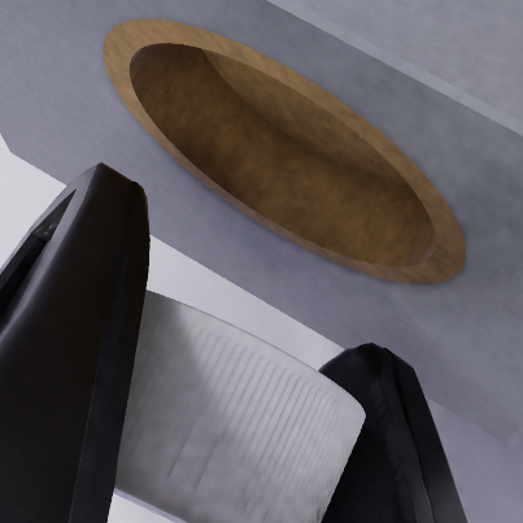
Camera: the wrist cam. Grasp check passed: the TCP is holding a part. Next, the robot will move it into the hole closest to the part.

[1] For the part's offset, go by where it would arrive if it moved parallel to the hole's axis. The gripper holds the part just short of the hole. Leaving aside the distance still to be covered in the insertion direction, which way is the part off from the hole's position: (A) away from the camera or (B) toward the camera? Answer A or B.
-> A

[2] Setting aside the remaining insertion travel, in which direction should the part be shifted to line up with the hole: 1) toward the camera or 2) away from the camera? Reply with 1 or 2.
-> 1

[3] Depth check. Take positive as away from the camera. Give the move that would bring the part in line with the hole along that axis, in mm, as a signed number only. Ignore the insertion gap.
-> -8.3

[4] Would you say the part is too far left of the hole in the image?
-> No

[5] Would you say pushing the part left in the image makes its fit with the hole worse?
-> No

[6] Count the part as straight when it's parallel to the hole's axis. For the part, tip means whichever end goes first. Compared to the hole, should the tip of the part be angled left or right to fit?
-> Right.
